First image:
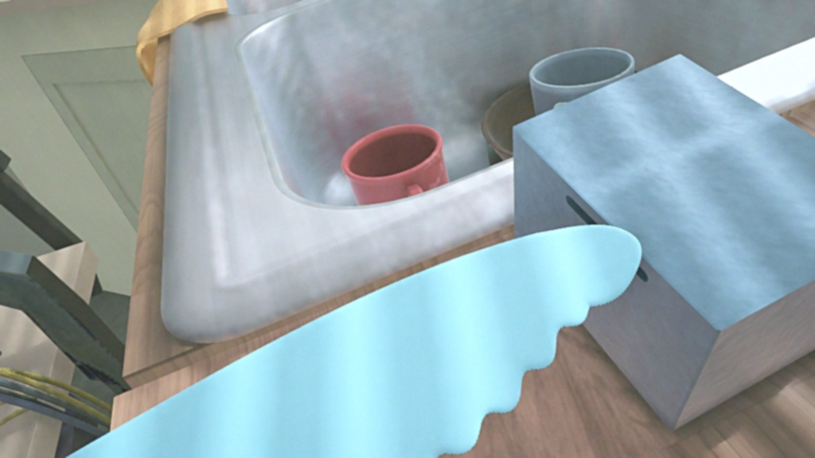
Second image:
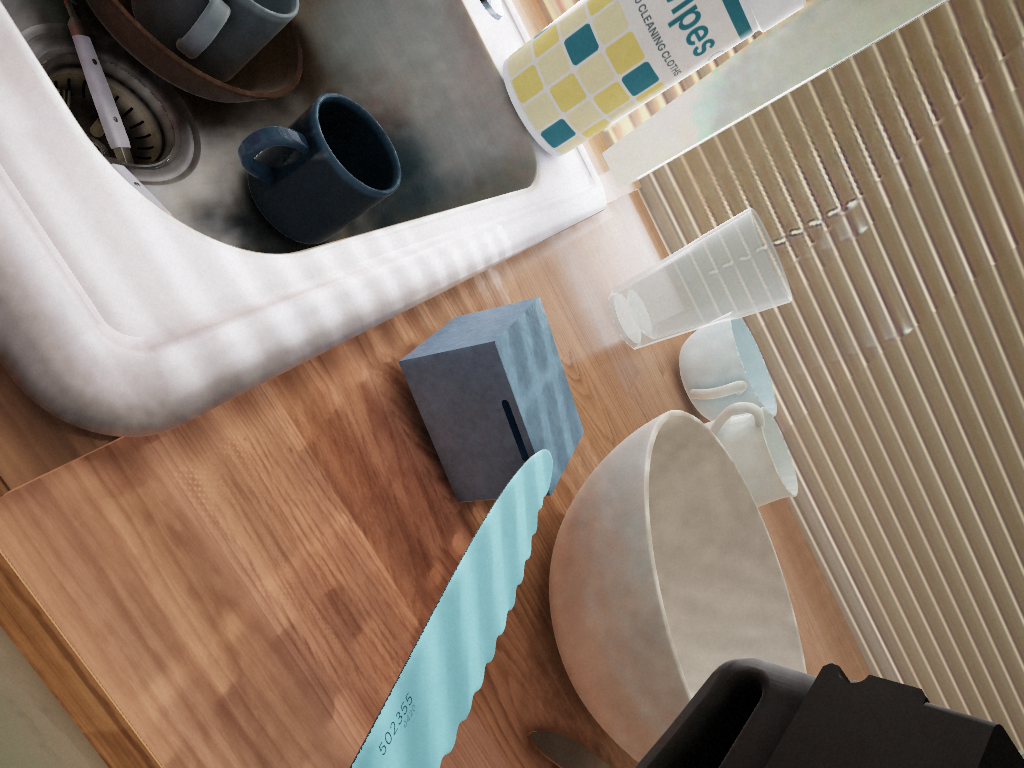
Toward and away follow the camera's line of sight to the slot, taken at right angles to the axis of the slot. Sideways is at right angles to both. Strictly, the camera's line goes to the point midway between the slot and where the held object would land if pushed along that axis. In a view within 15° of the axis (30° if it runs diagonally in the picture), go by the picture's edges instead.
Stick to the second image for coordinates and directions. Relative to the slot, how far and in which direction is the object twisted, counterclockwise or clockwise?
It's twisted 6° clockwise.

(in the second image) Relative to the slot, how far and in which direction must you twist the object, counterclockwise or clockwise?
Twist it 6° counterclockwise.

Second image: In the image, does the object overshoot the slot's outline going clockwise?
Yes.

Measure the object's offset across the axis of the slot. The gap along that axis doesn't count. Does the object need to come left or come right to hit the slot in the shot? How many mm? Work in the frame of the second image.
Left, 18.2 mm
